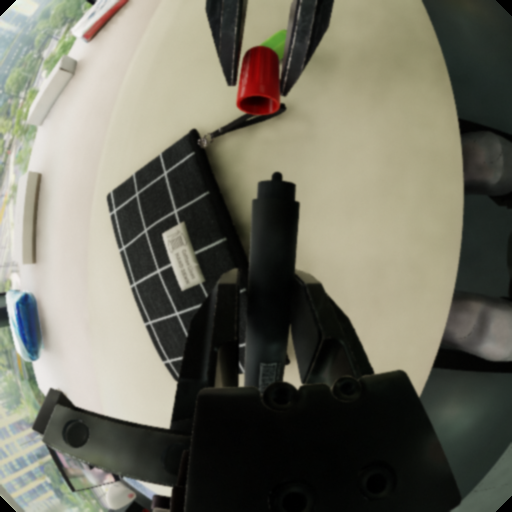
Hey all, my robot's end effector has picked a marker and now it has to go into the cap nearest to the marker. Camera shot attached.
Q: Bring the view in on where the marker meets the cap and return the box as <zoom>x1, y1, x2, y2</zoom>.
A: <zoom>120, 20, 410, 310</zoom>
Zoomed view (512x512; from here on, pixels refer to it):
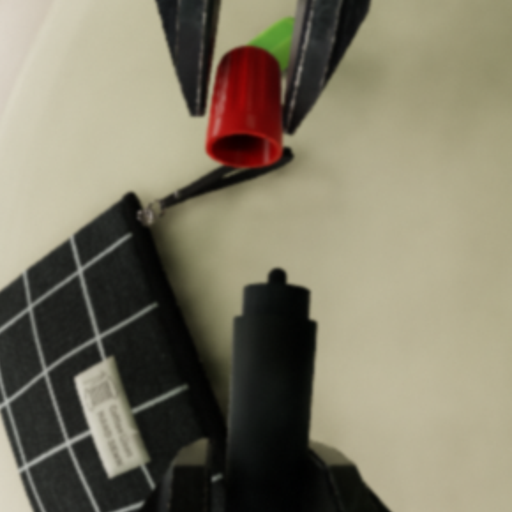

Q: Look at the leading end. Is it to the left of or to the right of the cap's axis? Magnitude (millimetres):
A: right, 9.4 mm

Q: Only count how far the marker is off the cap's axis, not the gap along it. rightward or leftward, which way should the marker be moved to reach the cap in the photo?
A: leftward

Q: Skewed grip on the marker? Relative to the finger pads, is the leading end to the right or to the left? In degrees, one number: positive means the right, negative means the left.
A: +1

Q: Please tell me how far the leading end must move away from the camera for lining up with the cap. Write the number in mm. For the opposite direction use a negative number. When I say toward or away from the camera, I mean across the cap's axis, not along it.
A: +2.8

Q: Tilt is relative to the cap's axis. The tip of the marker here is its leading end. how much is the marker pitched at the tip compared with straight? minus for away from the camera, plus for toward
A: +2°

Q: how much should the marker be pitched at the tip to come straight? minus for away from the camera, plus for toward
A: -2°

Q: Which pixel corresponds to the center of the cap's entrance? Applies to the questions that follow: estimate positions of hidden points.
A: (243, 150)

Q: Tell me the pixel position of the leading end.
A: (277, 267)

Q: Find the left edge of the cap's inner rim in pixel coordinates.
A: (210, 150)

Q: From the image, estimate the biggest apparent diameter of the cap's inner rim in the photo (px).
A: 66 px

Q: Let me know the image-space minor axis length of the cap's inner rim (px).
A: 32 px

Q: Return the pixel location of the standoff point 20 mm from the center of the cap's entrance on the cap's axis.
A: (239, 220)

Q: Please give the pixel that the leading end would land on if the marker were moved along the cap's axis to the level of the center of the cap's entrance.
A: (282, 147)

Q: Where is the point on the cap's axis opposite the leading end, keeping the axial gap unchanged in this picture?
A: (236, 268)
